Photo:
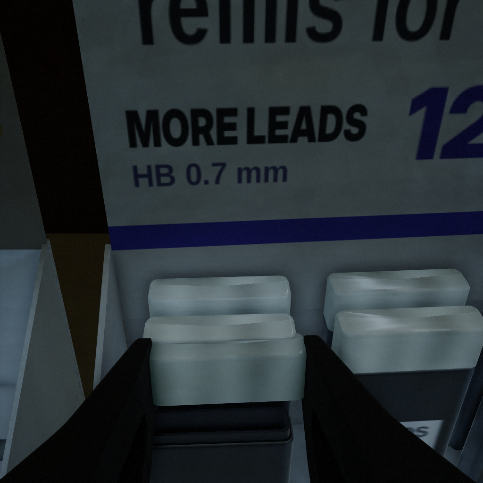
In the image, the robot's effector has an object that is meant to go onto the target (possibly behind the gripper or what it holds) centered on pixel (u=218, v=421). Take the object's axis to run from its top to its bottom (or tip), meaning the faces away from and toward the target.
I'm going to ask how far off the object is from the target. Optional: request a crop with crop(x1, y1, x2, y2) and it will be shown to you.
crop(60, 203, 340, 483)
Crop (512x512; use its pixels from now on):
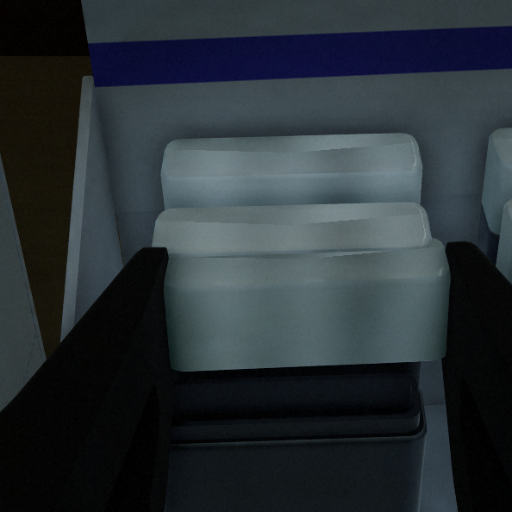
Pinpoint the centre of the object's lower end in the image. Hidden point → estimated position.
(308,343)
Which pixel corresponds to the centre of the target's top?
(289,398)
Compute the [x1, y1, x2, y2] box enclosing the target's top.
[157, 372, 418, 427]
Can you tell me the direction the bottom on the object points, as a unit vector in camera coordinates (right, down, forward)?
[0.01, 0.91, 0.42]
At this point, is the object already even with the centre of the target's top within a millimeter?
no
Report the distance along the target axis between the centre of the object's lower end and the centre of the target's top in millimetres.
5.6 mm
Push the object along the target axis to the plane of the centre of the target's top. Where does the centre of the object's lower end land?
(308,375)
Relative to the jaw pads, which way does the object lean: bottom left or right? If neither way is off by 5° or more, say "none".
none
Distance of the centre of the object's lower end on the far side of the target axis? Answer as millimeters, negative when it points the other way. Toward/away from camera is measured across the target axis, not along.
+3.3
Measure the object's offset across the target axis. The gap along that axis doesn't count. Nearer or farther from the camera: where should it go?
nearer
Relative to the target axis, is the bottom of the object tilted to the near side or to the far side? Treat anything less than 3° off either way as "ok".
near side
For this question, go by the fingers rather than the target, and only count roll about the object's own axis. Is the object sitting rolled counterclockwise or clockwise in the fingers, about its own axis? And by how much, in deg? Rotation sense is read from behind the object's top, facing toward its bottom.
1° counterclockwise
